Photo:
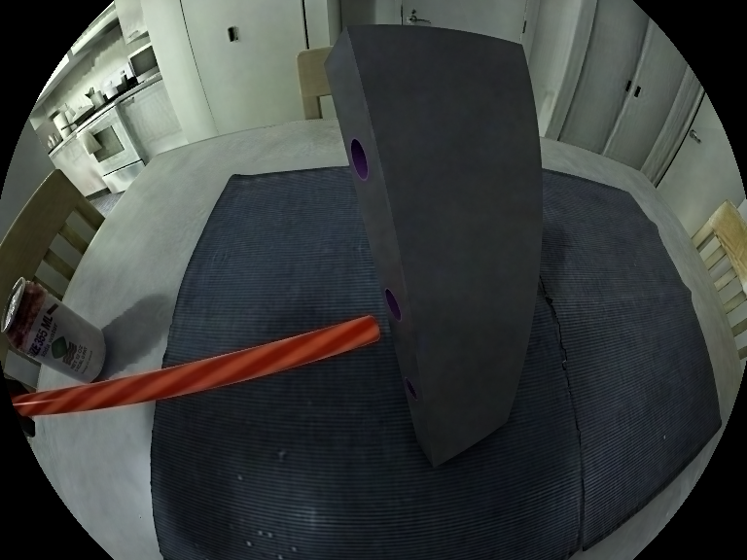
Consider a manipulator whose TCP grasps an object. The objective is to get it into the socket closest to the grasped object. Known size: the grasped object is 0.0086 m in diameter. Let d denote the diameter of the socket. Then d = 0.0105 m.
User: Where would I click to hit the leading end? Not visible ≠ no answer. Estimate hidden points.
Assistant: [374, 327]
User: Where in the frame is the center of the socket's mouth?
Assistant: [392, 304]
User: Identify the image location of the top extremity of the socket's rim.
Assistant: [386, 289]
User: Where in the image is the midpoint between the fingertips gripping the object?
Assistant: [27, 410]
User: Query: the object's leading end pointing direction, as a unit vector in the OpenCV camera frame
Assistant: [0.89, -0.22, 0.40]
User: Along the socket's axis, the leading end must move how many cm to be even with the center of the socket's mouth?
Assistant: 0.7 cm
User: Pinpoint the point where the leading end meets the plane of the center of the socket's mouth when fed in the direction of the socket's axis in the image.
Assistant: [394, 318]
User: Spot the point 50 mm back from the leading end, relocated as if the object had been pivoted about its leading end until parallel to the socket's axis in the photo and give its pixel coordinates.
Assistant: [233, 382]
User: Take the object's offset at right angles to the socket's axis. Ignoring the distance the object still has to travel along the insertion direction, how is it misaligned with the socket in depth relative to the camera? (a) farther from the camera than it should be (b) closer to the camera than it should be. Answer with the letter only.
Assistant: a
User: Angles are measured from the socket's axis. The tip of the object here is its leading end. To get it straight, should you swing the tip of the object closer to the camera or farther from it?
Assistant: closer
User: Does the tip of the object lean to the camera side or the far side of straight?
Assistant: It leans to the far side, by 12.0°.
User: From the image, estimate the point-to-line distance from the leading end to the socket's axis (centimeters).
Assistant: 0.7 cm
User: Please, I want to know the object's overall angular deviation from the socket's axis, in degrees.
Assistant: 13.1°
